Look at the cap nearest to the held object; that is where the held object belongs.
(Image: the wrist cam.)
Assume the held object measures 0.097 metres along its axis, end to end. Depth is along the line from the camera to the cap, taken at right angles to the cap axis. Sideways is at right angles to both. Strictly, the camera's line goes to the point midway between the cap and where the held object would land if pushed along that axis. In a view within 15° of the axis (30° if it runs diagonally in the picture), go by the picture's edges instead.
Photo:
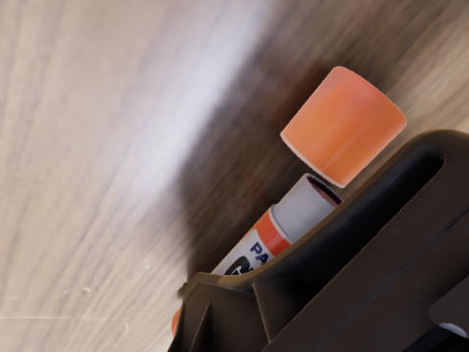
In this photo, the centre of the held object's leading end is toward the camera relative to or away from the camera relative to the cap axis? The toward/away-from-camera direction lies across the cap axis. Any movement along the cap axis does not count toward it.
away

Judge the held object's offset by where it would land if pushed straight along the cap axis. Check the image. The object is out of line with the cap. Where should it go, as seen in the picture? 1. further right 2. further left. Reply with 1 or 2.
2

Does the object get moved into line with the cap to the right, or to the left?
left

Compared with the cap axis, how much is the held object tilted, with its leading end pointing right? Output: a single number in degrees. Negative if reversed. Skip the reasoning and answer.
0
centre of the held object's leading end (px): (330, 195)
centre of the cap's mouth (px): (312, 159)
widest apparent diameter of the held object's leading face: 68 px
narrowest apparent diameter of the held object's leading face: 13 px
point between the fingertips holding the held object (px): (217, 287)
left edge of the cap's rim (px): (283, 135)
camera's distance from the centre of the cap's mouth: 9.1 cm
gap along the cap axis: 7 mm
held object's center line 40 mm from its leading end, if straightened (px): (263, 261)
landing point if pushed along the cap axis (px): (343, 182)
